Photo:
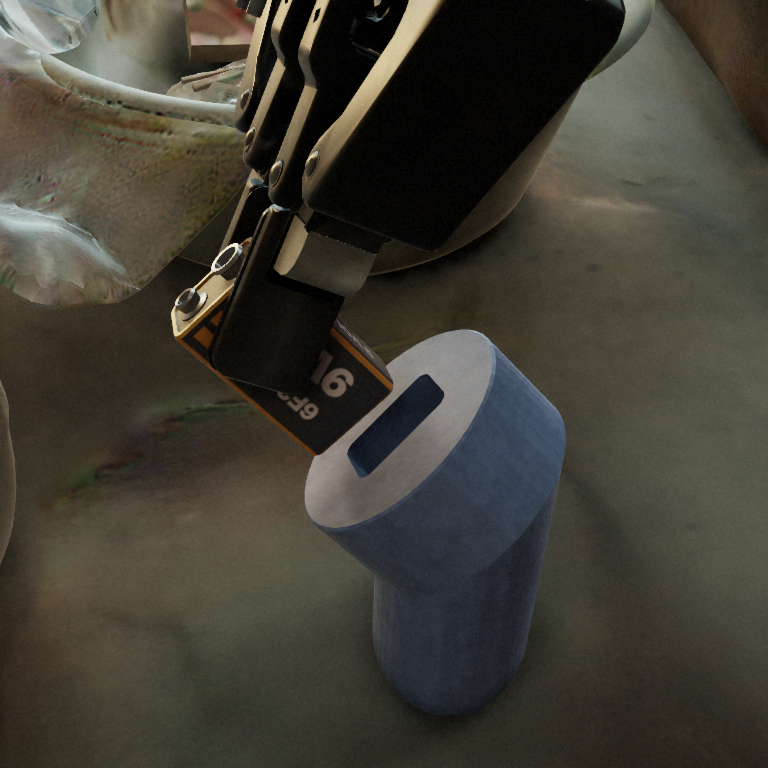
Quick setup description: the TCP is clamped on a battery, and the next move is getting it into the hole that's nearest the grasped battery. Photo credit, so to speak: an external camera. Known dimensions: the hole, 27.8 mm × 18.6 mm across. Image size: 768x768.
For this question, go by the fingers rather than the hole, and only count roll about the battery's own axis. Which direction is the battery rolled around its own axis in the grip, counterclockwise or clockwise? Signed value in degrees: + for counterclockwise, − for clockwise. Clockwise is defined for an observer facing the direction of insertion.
-5.1
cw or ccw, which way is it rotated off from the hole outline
cw
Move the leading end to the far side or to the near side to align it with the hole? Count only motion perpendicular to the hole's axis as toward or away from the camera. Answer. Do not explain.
near side
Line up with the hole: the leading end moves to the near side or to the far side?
near side
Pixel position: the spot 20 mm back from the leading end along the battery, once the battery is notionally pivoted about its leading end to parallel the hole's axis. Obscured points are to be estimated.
(289, 353)
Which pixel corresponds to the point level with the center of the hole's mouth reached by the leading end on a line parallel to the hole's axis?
(375, 432)
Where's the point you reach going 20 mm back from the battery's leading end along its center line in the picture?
(291, 356)
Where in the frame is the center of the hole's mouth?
(394, 424)
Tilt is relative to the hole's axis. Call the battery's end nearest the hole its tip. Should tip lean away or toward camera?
toward
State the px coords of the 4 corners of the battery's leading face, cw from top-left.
(302, 425), (381, 356), (397, 388), (314, 461)
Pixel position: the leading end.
(348, 407)
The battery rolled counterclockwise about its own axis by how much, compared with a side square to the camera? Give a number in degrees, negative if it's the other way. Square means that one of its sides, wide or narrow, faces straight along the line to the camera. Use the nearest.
-13.1
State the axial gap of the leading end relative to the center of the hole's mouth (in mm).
9 mm
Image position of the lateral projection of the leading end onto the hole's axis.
(367, 399)
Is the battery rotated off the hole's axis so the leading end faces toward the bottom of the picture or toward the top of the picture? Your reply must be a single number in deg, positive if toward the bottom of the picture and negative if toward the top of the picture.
-0.2
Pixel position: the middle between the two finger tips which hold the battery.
(246, 360)
